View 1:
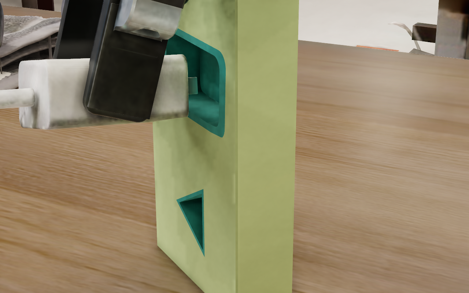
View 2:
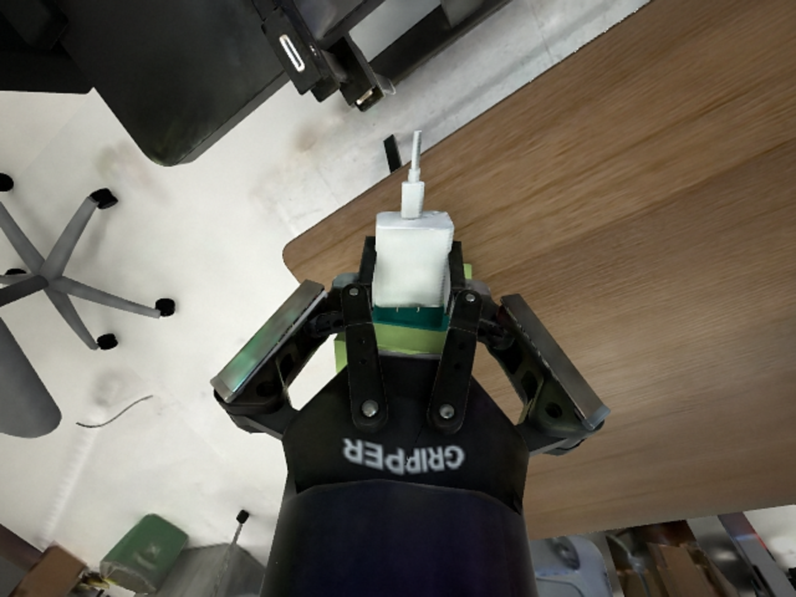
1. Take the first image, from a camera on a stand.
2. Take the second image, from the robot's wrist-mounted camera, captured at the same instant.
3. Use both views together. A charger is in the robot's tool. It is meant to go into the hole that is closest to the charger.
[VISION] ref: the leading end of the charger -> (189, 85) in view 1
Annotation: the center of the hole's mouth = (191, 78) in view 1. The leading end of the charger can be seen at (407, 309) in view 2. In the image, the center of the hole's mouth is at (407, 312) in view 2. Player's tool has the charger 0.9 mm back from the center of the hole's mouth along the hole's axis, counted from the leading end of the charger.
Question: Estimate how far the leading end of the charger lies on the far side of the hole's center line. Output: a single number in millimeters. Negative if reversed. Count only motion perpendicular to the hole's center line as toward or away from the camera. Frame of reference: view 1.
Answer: 0
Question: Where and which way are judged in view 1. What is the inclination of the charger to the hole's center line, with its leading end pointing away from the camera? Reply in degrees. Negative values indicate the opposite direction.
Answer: 0
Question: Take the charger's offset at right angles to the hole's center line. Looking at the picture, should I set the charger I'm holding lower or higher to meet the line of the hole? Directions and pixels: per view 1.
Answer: higher
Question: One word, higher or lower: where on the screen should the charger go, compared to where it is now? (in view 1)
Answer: higher
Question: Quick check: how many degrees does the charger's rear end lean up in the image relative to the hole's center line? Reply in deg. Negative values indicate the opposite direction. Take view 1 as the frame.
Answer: 5
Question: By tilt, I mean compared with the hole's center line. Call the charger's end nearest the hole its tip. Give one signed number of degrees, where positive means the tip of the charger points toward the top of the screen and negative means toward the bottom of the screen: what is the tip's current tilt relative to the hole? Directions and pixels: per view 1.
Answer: -5
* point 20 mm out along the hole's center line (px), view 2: (408, 282)
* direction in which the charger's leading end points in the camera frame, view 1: [0.89, -0.08, 0.44]
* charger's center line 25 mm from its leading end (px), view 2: (409, 272)
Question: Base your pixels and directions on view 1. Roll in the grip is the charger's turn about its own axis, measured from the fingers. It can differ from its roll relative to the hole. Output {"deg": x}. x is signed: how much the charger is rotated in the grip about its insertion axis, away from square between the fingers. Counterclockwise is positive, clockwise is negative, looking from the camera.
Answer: {"deg": 8}
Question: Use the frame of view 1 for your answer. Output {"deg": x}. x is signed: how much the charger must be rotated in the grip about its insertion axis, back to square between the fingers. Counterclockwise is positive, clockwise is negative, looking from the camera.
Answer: {"deg": -8}
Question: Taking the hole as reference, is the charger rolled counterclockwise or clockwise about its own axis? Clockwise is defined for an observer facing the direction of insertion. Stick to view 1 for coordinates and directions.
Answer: counterclockwise
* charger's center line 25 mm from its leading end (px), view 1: (123, 89)
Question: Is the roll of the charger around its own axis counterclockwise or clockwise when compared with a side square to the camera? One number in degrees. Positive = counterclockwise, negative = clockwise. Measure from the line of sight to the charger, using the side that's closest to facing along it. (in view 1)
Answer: 0
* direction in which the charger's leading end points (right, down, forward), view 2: [-0.04, 0.83, 0.56]
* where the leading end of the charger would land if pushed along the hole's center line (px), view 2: (407, 310)
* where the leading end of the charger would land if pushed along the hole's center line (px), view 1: (192, 85)
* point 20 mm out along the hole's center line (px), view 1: (139, 86)
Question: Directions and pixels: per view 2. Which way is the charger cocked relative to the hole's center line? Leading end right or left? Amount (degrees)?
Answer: left, 1 deg
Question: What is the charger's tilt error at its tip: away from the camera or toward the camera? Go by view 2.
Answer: The tip is off by 5° away from the camera.
